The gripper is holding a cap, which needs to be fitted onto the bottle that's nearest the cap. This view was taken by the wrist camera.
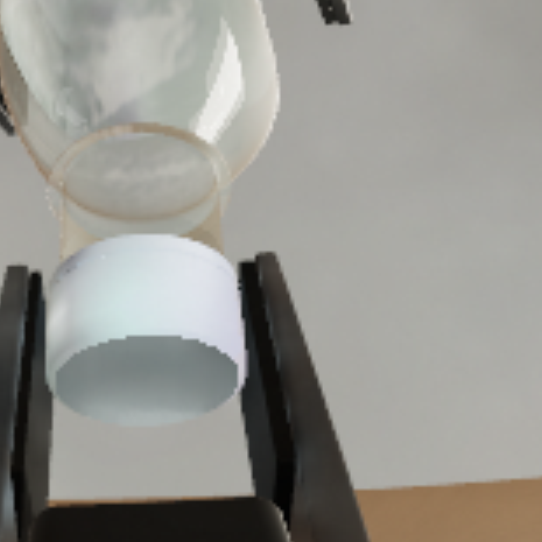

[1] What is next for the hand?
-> It's lined up and straight, so slide it straight on.
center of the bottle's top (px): (142, 266)
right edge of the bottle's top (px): (224, 263)
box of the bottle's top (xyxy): [61, 212, 224, 312]
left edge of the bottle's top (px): (60, 268)
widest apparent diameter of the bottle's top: 164 px
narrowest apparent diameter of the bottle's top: 99 px
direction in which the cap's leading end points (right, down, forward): [-0.03, -0.81, 0.58]
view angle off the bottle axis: 52°
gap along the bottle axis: 6.7 mm
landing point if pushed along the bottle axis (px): (142, 265)
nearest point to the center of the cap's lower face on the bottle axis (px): (143, 293)
